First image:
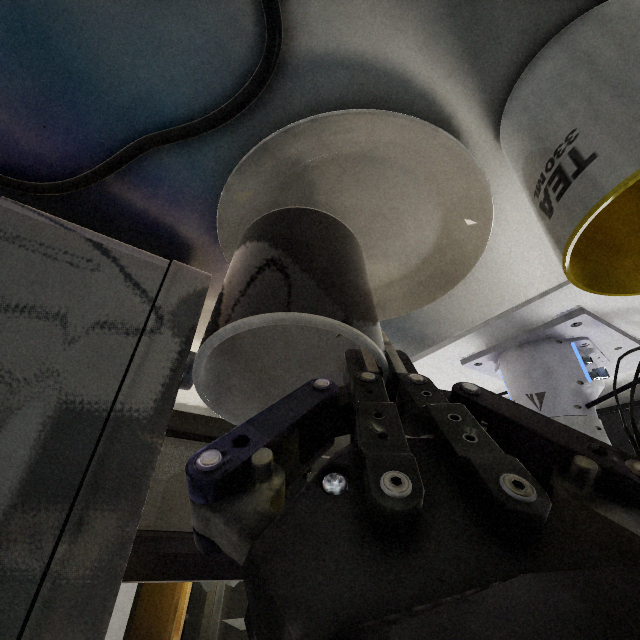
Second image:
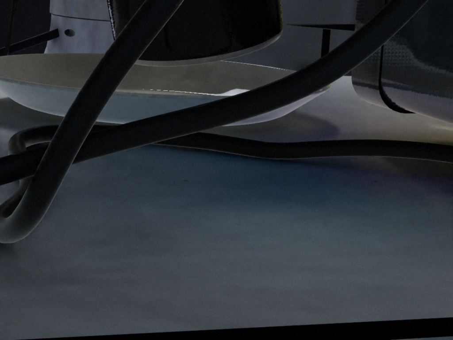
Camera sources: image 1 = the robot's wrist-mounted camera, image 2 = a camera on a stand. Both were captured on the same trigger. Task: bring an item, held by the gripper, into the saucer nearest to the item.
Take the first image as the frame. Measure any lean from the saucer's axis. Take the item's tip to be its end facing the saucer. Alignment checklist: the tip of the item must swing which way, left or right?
right
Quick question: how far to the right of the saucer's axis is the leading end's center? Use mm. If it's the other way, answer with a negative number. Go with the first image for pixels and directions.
-34.5
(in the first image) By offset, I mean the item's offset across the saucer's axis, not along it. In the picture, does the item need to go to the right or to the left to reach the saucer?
It needs to go to the right.
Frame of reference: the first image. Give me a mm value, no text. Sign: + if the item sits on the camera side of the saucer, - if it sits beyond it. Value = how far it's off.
4.4
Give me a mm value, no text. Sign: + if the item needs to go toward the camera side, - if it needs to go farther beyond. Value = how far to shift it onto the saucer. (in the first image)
-4.4
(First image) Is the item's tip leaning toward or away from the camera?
It's leaning away from the camera.
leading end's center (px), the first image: (300, 266)
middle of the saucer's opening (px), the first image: (350, 253)
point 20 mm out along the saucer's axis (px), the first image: (350, 273)
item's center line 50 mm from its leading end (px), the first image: (297, 314)
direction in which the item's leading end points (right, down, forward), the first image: [-0.01, -0.67, 0.74]
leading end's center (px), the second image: (199, 43)
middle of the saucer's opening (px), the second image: (152, 72)
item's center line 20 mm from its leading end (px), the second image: (194, 4)
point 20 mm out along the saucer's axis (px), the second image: (154, 34)
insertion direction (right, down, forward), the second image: [-0.06, 0.98, 0.18]
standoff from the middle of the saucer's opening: 19.0 mm
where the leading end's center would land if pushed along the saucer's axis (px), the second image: (197, 80)
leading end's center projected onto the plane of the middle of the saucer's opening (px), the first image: (302, 246)
